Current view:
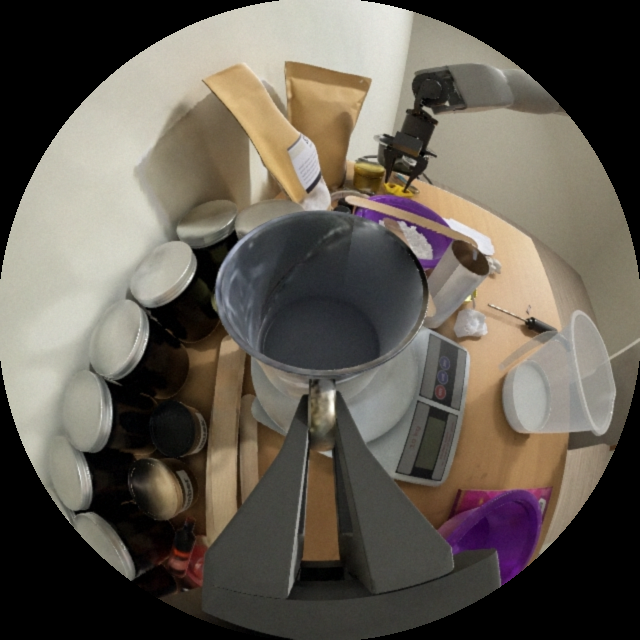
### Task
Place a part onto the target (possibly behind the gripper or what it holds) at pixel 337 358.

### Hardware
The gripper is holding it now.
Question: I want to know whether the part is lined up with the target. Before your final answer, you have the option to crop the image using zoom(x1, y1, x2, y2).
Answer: zoom(80, 200, 440, 560)
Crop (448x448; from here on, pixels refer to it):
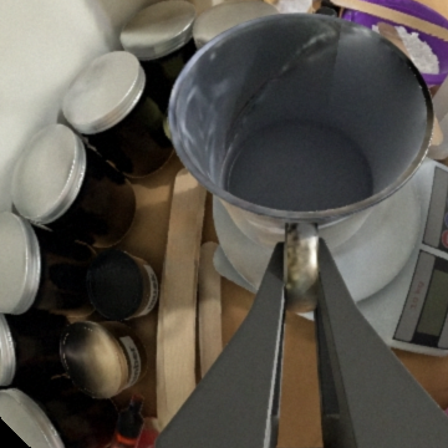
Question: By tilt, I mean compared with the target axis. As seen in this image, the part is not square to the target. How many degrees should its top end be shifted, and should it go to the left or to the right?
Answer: 2 degrees, to the right
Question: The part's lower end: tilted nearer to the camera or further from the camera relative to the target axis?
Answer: nearer
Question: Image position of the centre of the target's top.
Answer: (321, 197)
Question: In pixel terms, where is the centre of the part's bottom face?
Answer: (298, 182)
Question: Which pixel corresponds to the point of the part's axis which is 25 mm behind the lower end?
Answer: (299, 163)
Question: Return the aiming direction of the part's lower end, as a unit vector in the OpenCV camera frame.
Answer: [-0.01, 0.51, 0.86]
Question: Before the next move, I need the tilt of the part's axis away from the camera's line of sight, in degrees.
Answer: 24°
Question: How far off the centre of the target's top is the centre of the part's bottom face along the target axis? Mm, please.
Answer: Can't tell exactly at this size: probably 21 to 42 mm. A closer look would settle it.
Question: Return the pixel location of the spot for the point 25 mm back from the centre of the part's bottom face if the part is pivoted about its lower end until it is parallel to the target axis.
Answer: (300, 165)
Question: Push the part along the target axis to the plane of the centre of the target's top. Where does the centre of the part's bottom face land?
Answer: (297, 196)
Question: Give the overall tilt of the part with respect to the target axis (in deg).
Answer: 3°
